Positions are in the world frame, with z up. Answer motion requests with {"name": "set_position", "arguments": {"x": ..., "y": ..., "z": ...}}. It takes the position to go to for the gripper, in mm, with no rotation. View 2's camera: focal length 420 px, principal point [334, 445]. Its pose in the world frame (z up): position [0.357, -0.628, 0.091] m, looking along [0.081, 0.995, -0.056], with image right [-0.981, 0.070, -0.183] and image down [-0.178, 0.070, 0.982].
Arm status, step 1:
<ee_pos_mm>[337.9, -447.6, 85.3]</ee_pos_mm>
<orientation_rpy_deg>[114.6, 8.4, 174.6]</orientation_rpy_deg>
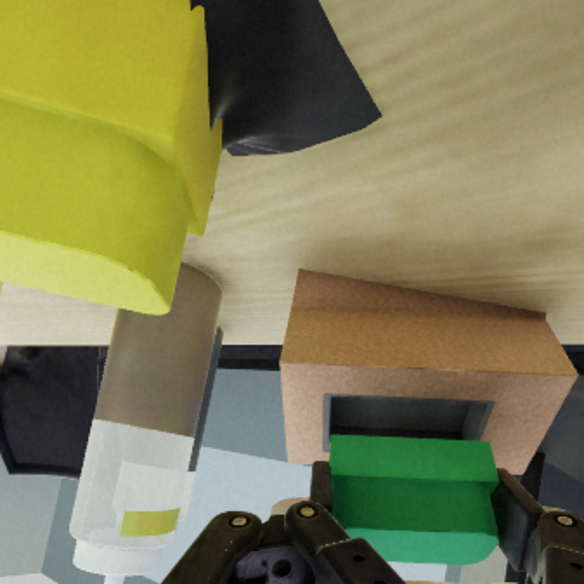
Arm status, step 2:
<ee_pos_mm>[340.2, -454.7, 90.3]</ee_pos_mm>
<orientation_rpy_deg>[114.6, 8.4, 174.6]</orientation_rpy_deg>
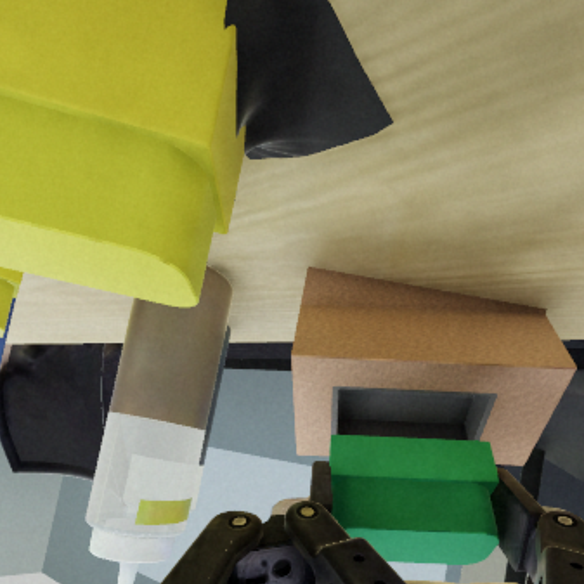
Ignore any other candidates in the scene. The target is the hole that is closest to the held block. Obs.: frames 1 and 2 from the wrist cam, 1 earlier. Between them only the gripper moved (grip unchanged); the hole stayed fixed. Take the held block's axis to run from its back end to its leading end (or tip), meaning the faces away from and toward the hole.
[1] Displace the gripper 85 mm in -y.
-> {"name": "set_position", "arguments": {"x": 340.2, "y": -539.7, "z": 90.3}}

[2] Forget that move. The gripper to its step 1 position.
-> {"name": "set_position", "arguments": {"x": 337.9, "y": -447.6, "z": 85.3}}
